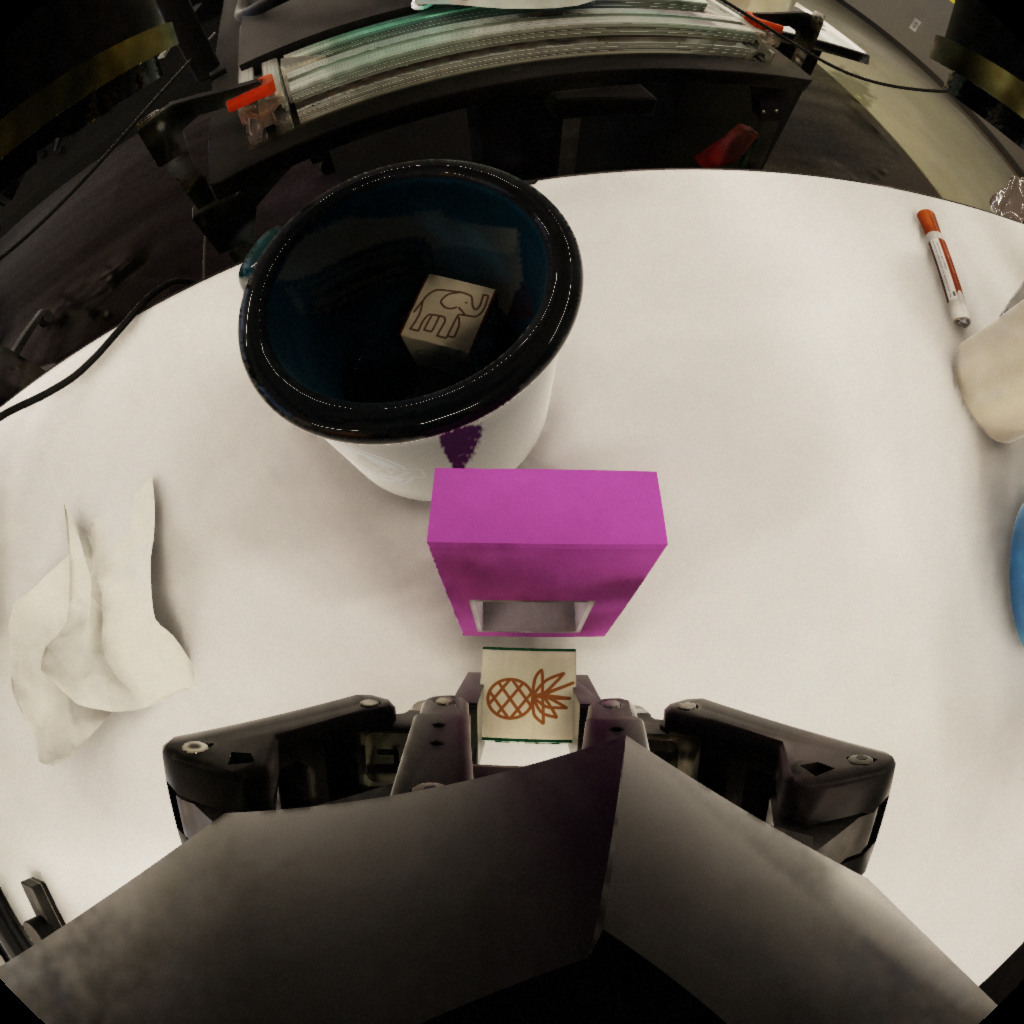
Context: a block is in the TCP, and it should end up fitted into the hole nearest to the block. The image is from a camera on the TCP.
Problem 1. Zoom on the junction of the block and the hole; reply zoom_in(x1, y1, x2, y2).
zoom_in(420, 560, 650, 790)
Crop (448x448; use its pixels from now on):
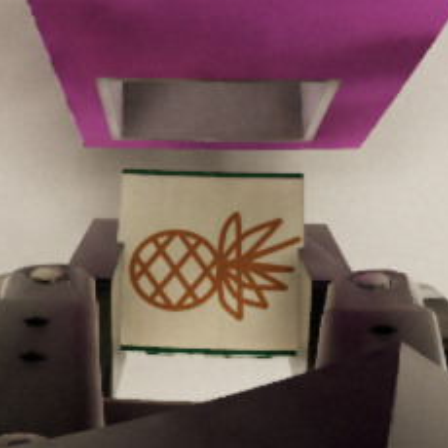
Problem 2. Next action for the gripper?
Turn the block 2° clockwise, as seen from its back end. Shift the block 12.2 mm nearer to the camera. Then slide it straight in.
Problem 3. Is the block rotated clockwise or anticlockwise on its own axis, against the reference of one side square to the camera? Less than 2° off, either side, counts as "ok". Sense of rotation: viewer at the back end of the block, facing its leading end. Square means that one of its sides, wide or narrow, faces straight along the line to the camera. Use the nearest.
ok
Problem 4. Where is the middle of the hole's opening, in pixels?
[215, 113]
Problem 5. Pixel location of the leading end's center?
[213, 189]
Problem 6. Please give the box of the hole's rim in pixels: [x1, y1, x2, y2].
[106, 80, 330, 139]
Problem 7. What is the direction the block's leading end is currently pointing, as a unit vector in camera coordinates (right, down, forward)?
[0.04, -0.88, 0.48]
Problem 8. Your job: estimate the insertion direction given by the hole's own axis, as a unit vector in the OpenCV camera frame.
[0.02, -0.87, 0.48]
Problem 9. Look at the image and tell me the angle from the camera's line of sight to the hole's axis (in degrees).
74°
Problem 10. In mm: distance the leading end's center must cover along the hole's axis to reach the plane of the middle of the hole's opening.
10.4 mm
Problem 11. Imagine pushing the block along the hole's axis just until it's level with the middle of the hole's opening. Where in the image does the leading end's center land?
[214, 132]
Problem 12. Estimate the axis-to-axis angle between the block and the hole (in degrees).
2°
